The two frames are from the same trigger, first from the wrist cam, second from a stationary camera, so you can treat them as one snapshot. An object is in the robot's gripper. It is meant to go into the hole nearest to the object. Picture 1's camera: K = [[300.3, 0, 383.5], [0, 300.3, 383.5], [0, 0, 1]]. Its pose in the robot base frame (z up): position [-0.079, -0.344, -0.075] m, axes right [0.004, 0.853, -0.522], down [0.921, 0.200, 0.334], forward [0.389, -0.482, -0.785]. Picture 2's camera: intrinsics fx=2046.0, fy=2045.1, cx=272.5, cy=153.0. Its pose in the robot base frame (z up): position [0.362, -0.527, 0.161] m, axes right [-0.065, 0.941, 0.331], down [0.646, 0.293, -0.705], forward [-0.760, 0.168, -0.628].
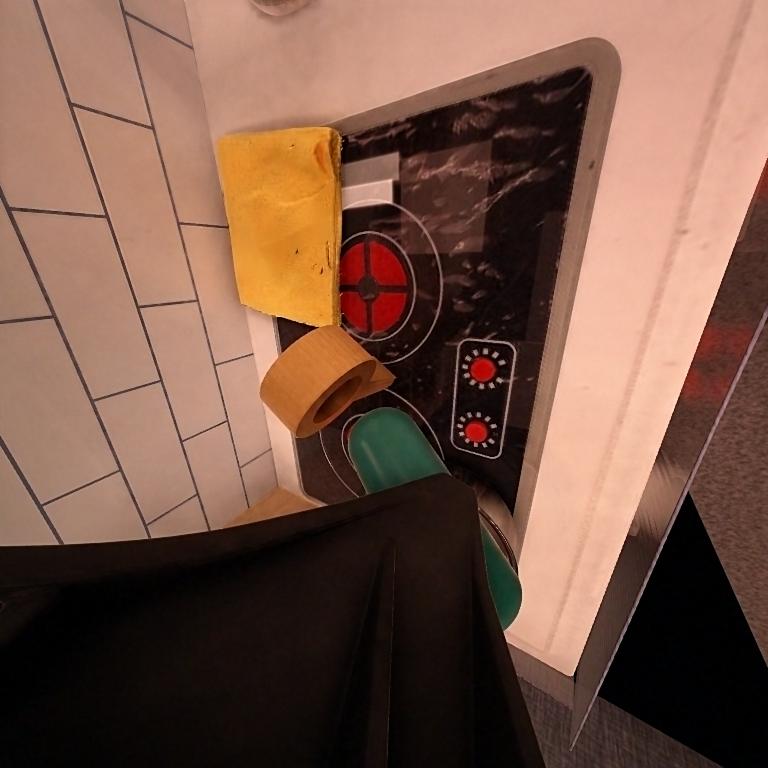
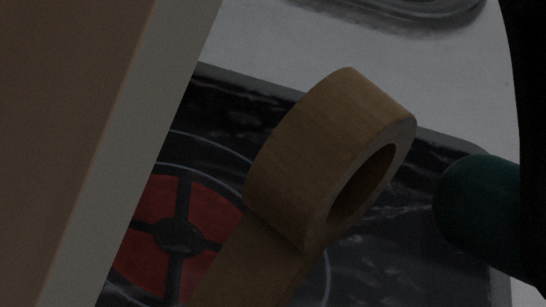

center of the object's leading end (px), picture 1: (368, 416)
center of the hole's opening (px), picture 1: (338, 399)
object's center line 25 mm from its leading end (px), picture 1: (405, 477)
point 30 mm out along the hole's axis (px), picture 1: (391, 452)
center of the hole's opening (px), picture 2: (361, 185)
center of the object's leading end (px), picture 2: (440, 187)
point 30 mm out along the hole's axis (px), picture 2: (453, 259)
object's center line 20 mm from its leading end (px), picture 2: (509, 216)
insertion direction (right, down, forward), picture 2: [-0.74, -0.60, 0.29]
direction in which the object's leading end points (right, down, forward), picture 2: [-0.81, -0.35, 0.47]
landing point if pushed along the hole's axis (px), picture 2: (395, 150)
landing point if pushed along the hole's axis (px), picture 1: (339, 387)
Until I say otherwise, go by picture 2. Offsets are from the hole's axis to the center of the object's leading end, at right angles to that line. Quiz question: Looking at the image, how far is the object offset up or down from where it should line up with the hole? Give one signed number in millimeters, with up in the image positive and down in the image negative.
+12.2 mm
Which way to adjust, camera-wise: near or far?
Near.
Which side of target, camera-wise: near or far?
Far.
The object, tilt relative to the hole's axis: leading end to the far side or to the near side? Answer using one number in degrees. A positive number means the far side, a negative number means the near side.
12
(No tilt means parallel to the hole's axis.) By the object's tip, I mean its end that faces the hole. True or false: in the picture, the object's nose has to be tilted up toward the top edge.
True
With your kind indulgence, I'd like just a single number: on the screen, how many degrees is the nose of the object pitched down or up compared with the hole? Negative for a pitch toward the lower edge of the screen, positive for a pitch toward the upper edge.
-14°
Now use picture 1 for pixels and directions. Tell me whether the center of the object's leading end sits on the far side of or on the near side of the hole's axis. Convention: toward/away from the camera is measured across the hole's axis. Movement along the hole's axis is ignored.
near side
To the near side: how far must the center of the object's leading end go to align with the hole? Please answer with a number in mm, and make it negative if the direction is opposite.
-12.6
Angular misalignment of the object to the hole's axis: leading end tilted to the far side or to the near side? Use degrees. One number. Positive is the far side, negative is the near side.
13
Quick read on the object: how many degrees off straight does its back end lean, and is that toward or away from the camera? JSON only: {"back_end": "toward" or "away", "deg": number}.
{"back_end": "toward", "deg": 13}
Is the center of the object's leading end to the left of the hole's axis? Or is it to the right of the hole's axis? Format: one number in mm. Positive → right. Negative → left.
3.5
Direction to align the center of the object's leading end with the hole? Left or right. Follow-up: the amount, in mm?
left, 3.5 mm
